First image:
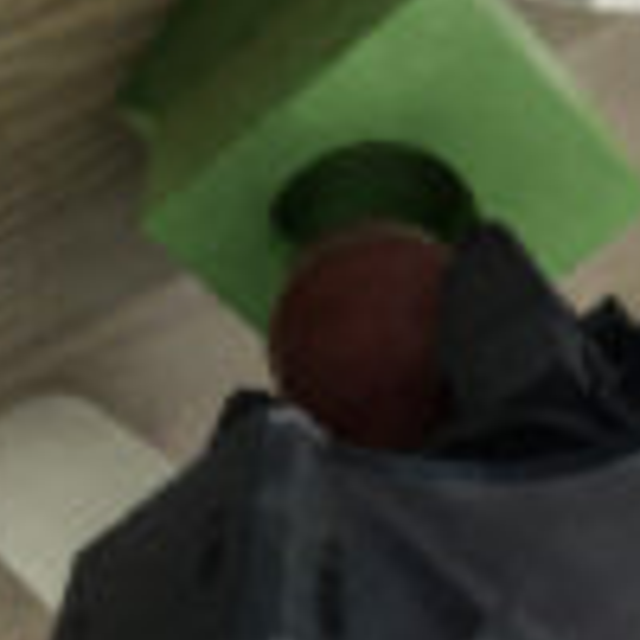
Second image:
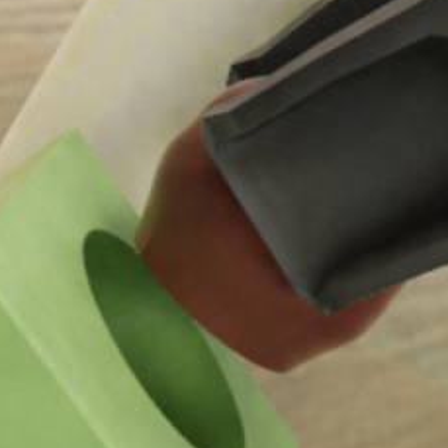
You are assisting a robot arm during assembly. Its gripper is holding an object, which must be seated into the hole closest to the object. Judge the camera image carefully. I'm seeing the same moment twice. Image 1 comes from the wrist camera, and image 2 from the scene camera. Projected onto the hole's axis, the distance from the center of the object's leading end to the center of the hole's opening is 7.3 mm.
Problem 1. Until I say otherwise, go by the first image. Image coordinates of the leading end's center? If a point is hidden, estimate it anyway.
(362,284)

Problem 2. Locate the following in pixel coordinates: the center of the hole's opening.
(374,239)

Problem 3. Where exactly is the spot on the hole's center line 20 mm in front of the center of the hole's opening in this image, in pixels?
(385,309)

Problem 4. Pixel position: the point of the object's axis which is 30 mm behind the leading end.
(412,439)

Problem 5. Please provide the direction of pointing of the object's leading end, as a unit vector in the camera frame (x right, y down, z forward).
[-0.25, -0.53, 0.81]

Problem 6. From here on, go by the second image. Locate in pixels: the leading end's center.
(215,299)

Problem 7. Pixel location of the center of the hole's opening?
(166,347)

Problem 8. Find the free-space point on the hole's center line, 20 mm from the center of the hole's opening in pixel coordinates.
(304,259)

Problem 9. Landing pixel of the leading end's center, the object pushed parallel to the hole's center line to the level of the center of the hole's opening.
(166,331)

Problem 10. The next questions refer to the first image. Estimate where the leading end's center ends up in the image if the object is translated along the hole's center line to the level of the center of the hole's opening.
(359,259)

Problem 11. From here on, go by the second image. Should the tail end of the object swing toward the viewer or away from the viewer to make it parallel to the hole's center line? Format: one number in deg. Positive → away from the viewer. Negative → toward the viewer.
1

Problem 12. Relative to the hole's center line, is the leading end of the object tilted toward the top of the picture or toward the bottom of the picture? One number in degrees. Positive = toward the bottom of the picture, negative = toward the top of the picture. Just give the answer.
15

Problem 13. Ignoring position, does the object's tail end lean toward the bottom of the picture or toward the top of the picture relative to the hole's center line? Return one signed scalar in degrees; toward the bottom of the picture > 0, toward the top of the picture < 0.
-15

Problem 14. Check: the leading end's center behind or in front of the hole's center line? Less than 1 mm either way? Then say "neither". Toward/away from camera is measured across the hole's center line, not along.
Behind

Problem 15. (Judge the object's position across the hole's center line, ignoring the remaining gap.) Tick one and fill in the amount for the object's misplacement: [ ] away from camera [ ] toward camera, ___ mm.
Away from camera, 3.6 mm

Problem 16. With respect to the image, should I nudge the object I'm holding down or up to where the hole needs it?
down

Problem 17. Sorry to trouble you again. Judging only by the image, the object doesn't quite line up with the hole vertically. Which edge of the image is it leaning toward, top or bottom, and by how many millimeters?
Top, 1.7 mm

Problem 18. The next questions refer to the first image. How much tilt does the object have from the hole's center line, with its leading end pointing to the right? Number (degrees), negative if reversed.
-7
